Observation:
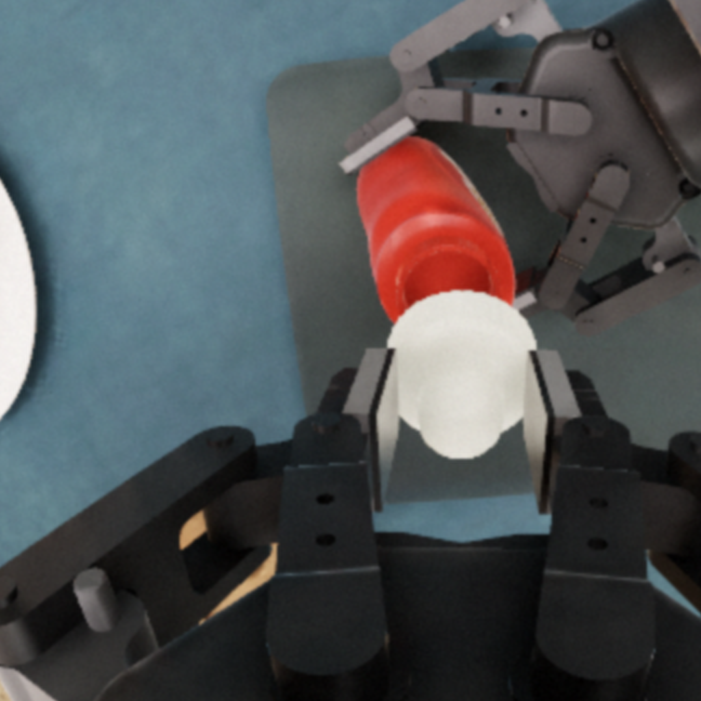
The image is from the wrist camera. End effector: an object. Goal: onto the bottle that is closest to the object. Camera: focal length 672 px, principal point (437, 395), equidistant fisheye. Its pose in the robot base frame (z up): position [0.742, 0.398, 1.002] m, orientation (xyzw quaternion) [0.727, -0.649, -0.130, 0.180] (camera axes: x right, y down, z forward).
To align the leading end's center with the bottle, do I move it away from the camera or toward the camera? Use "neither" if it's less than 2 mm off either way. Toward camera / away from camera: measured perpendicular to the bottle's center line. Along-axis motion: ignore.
toward

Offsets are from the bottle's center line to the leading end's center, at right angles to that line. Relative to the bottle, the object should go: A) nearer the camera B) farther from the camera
A

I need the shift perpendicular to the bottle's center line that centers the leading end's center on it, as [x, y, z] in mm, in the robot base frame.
[8.9, 3.1, 0.0]

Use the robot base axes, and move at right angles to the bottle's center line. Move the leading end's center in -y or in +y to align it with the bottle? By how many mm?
+y, 3 mm

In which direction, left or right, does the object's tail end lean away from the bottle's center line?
left

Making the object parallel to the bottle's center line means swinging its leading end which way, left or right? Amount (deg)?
left, 7°

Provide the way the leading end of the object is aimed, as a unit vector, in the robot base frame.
[0.24, -0.05, -0.97]

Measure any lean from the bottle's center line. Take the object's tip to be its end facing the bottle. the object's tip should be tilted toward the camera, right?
no

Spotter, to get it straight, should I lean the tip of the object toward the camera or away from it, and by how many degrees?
Away from the camera, 12°

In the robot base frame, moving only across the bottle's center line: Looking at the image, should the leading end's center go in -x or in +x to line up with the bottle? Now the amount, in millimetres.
+x, 9 mm

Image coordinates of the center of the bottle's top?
(449, 295)

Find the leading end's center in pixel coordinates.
(461, 354)

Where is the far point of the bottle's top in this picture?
(459, 344)

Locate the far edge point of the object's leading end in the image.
(475, 411)

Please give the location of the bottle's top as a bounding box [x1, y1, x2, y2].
[396, 244, 501, 344]

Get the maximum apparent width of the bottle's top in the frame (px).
107 px

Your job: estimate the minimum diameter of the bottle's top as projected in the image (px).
100 px

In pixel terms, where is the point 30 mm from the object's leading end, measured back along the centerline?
(460, 432)

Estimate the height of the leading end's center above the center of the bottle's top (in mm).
22 mm

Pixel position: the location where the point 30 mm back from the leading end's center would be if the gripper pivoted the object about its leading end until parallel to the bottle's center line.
(472, 406)

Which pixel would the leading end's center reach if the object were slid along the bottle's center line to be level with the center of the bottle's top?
(455, 326)

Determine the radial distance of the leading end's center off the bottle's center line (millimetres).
9 mm
